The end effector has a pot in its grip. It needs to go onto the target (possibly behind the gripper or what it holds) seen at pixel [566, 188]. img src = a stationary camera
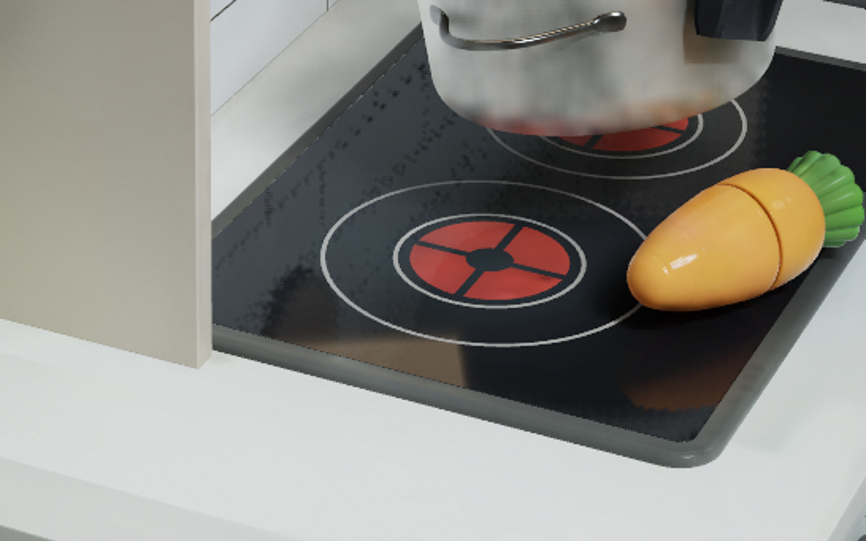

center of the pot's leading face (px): [606, 89]
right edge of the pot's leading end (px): [758, 74]
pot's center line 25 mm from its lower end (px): [598, 14]
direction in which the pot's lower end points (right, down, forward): [0.14, 0.92, 0.38]
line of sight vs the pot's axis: 72 degrees
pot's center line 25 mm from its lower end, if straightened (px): [611, 18]
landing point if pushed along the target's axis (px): [598, 199]
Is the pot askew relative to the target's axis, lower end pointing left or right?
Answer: right
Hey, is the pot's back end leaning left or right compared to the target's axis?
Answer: left
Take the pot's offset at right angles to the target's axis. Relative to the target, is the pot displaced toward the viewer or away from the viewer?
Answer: Toward the viewer
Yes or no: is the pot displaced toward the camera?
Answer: Yes
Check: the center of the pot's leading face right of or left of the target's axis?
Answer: right
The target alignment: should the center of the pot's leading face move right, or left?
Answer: left
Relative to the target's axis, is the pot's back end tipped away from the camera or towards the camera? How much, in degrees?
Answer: away, 8 degrees
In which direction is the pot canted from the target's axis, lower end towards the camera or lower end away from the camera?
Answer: towards
